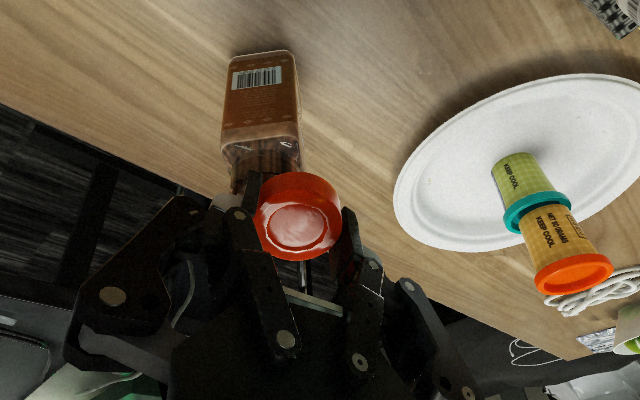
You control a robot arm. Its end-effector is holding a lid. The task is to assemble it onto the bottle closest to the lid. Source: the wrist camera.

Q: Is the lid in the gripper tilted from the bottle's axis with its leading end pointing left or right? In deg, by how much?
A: 1.4° right
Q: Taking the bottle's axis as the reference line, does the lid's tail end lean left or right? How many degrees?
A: 1.4° left
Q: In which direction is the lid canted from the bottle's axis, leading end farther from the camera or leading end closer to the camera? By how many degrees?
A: 16.6° farther
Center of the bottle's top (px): (265, 195)
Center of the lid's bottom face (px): (296, 208)
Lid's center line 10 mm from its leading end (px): (296, 220)
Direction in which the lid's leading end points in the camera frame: [-0.06, -0.57, 0.82]
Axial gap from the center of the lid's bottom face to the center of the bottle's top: 0.90 cm
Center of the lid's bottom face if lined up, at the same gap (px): (265, 209)
